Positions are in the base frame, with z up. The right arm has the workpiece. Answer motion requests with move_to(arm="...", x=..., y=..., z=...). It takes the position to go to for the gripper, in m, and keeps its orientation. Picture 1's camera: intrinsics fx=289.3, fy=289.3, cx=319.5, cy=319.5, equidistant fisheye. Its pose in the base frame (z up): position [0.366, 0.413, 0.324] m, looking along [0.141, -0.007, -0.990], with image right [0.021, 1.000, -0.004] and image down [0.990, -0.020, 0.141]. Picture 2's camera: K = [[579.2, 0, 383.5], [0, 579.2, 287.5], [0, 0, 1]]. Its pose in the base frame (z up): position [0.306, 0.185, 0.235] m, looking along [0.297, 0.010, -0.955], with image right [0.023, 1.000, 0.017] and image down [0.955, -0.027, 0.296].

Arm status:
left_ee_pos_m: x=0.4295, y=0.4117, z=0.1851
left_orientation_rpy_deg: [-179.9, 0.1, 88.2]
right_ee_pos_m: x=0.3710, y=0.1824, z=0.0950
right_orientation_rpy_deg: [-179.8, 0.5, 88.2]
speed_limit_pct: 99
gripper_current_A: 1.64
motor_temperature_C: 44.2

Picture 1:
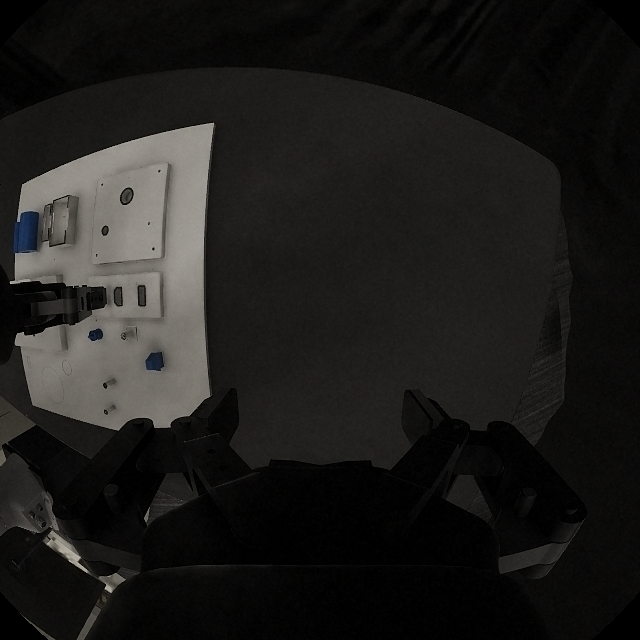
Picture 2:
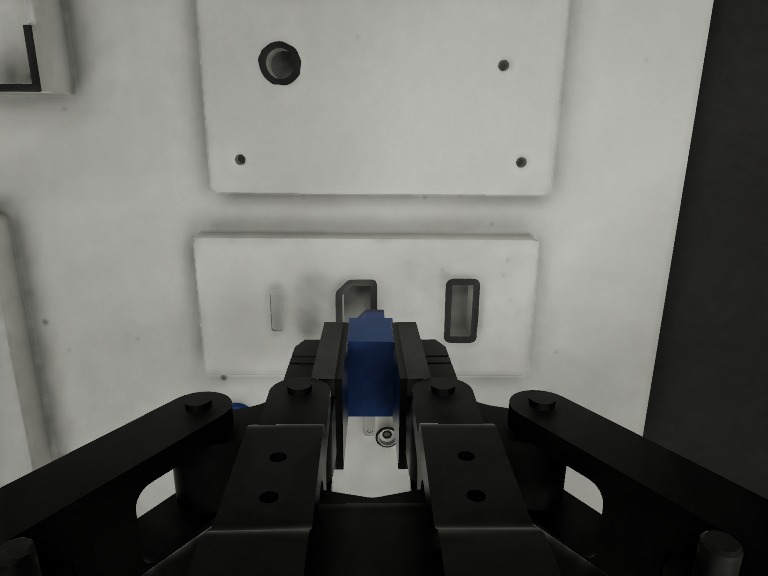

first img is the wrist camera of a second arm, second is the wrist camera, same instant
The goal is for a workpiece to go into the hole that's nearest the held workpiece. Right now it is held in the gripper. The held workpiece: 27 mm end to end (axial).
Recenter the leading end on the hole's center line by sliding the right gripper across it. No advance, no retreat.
move_to(arm="right", x=0.3737, y=0.1773, z=0.0950)
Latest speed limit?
99%
